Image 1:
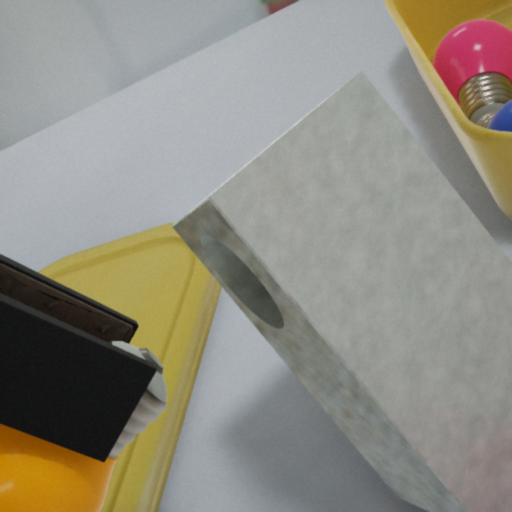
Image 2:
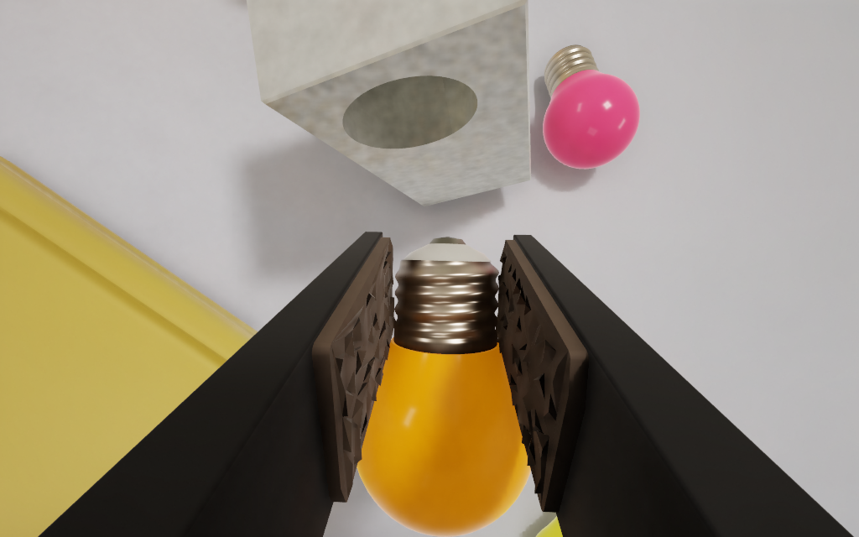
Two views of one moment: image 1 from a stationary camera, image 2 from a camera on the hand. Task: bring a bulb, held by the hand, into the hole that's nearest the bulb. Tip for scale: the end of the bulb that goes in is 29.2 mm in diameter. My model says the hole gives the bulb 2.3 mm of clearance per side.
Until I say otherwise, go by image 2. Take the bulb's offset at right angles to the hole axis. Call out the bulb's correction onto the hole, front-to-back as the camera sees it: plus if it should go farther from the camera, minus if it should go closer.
+1.6 mm
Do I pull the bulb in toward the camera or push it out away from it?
Push it out away from the camera, 1.6 mm.
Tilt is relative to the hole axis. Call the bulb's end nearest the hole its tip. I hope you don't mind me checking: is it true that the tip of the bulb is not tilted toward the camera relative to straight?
No
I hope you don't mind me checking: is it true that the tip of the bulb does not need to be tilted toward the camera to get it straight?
Yes
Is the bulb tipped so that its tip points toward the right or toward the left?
Its tip points toward the right.
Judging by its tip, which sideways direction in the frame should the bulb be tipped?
Left
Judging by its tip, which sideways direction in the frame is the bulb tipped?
Right
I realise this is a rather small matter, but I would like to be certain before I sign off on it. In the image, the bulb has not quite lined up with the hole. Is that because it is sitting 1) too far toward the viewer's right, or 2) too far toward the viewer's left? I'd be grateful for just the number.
1
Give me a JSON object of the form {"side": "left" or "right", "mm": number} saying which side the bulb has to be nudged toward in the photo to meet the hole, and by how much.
{"side": "left", "mm": 3.8}
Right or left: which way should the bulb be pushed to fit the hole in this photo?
It should be pushed to the left.
